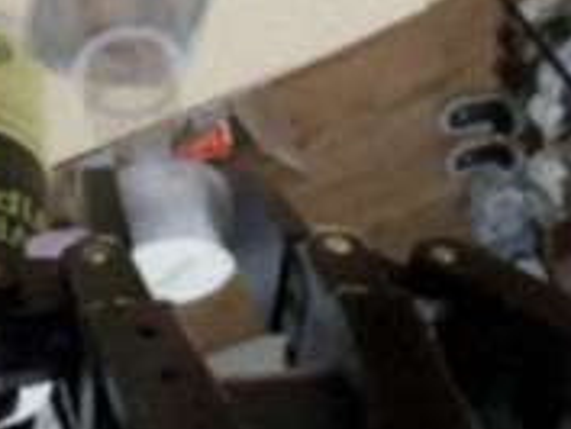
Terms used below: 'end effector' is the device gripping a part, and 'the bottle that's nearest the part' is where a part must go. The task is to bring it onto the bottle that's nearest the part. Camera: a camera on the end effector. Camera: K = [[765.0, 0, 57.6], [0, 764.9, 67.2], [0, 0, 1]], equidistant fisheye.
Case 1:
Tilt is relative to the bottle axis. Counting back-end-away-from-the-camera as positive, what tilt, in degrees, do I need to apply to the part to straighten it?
-7.4 degrees

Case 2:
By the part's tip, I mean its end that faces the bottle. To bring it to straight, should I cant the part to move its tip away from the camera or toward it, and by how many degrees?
Tip away from the camera, 7.4°

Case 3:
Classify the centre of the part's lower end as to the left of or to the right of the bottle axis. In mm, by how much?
Right, 3.2 mm

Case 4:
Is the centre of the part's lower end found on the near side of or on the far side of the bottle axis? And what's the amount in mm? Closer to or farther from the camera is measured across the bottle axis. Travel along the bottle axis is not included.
Far side, 3.3 mm

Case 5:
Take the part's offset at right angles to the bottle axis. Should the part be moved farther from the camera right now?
No
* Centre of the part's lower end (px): (159, 198)
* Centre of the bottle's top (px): (136, 121)
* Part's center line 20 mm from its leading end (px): (170, 269)
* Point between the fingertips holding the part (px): (170, 206)
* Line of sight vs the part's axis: 54.4°
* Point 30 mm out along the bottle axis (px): (147, 204)
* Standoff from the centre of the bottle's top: 25.7 mm
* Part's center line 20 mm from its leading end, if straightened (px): (169, 262)
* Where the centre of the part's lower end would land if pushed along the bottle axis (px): (149, 128)
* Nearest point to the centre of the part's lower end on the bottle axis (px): (145, 191)
